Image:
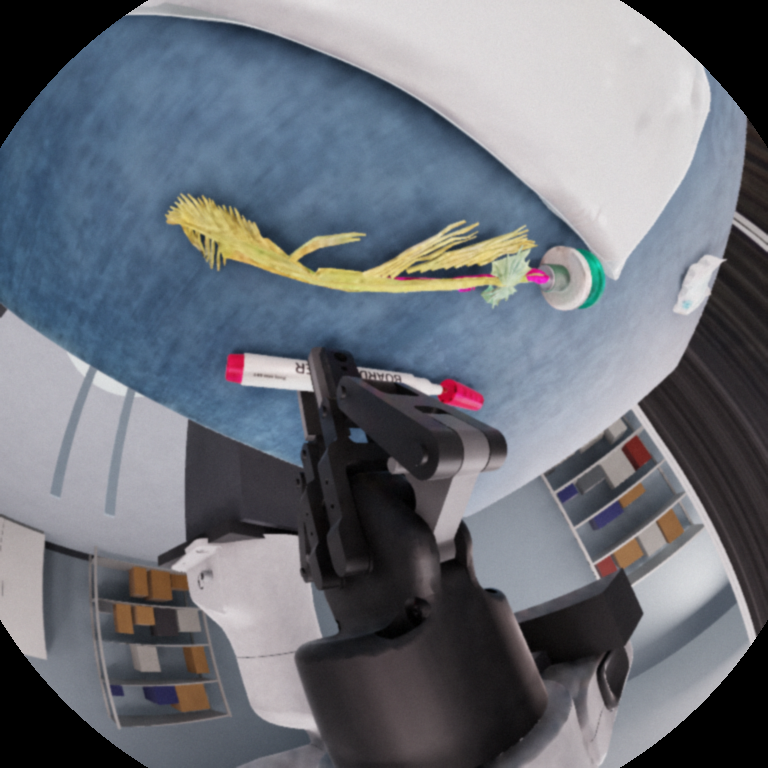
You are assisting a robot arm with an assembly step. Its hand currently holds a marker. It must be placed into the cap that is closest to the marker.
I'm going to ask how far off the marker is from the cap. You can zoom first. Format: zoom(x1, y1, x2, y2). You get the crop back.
zoom(400, 340, 500, 440)
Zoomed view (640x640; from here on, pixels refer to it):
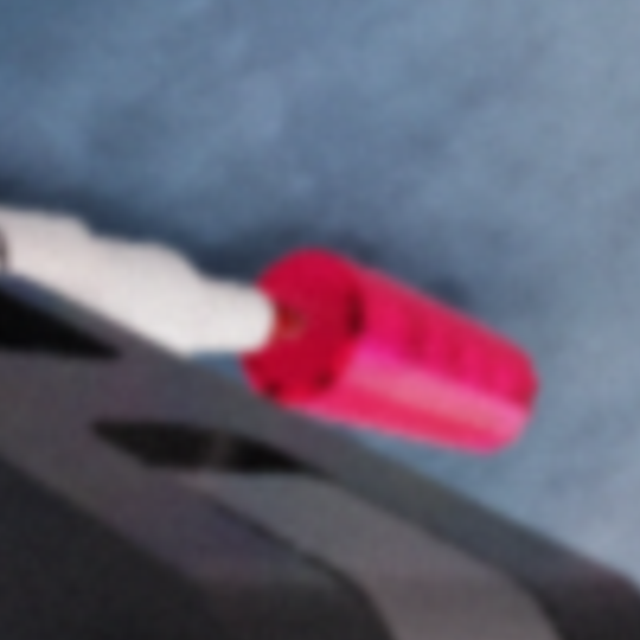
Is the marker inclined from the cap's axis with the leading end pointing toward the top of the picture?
yes
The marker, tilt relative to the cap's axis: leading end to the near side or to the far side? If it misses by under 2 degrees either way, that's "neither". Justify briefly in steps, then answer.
If it were straight, the marker would be seen about 39° from end-on
It's seen about 47° from end-on
Its back end leans 47 - 39 = 8° to the far side, so its leading end points to the near side
So: near side
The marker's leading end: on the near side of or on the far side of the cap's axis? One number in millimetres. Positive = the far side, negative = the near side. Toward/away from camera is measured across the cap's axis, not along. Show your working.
Leading end at (302, 324), cap at (299, 326)
Gap along the axis ≈ 0.3 mm
Pushed straight in, it lands at (303, 325)
Its miss has a component of 4.0 px to the near side
Scale that way ≈ 7.32 px/mm
Offset = 4.0 / 7.32 = 0.5 mm
So: -0.5
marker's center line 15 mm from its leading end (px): (193, 313)
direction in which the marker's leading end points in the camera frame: [0.85, 0.09, 0.51]
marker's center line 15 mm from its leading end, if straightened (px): (213, 292)
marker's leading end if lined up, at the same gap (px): (297, 325)
